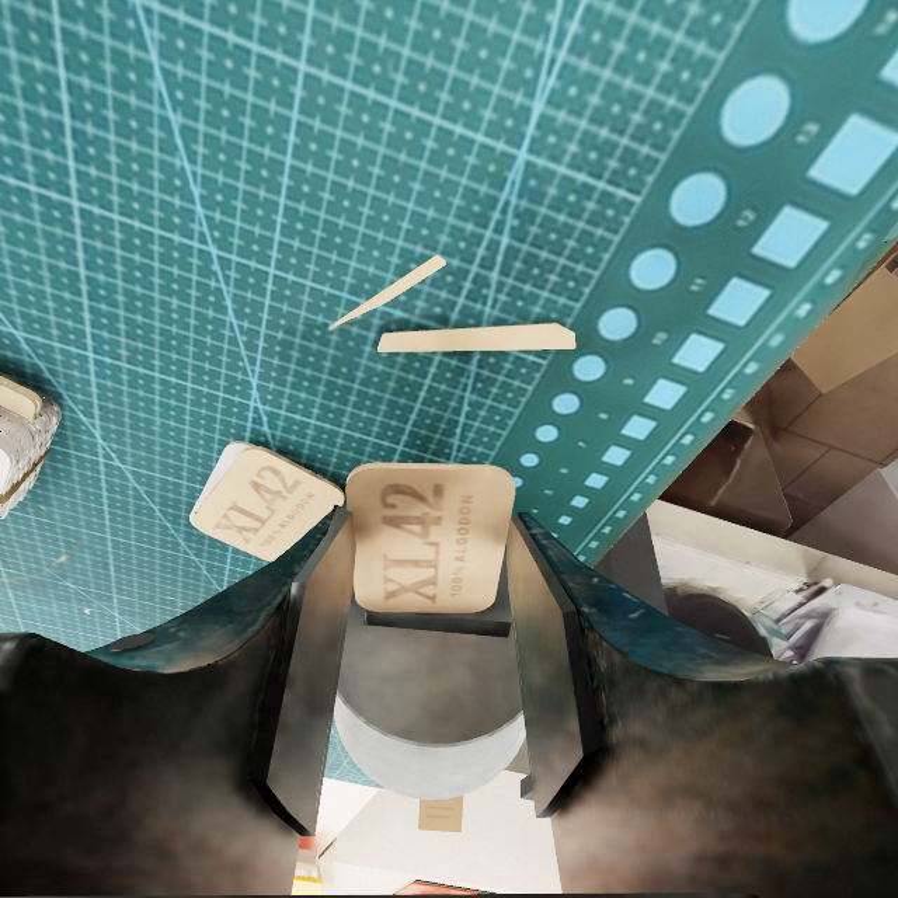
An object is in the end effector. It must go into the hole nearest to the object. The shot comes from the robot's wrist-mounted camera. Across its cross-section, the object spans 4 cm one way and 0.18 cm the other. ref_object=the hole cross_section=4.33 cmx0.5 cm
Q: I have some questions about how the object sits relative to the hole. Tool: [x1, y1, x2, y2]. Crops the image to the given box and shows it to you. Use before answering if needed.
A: [260, 440, 560, 740]
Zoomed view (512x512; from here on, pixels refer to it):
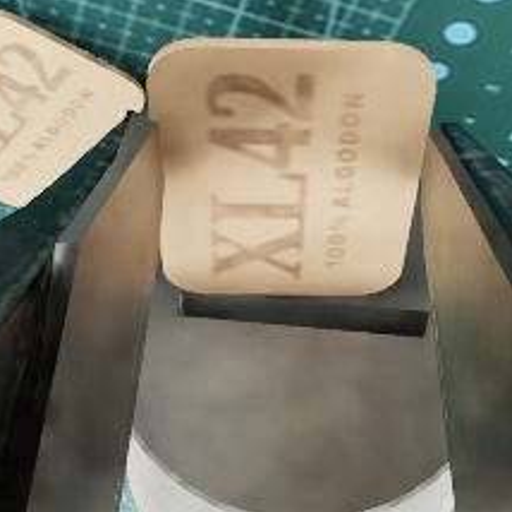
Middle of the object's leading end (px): (281, 290)
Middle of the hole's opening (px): (304, 313)
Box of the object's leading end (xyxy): [183, 284, 379, 295]
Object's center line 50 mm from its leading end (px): (292, 90)
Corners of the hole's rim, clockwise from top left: (181, 289), (430, 311), (430, 338), (176, 315)
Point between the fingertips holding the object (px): (290, 112)
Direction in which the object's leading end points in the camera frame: [-0.06, 0.74, 0.67]
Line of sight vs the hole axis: 29 deg
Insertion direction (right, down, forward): [-0.05, 0.72, 0.69]
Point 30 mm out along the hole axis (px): (311, 211)
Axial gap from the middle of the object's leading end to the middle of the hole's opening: 1.3 mm
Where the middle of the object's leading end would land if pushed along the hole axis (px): (281, 294)
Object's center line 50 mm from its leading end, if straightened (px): (289, 98)
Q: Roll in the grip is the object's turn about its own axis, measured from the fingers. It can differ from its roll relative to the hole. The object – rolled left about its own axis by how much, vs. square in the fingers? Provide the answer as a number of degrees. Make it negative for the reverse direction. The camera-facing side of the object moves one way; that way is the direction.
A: -1
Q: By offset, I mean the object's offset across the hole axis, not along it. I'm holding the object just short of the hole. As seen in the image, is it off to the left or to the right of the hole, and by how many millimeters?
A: To the left, 4.1 mm
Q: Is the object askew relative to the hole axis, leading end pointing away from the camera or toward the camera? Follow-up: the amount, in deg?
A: Toward, 2 deg
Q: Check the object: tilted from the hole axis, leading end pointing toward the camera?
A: Yes
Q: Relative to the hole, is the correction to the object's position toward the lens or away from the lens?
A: Toward the lens
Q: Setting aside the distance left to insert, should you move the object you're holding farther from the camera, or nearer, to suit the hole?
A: Nearer
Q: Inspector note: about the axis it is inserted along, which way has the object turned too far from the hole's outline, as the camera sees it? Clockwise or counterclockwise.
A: counterclockwise
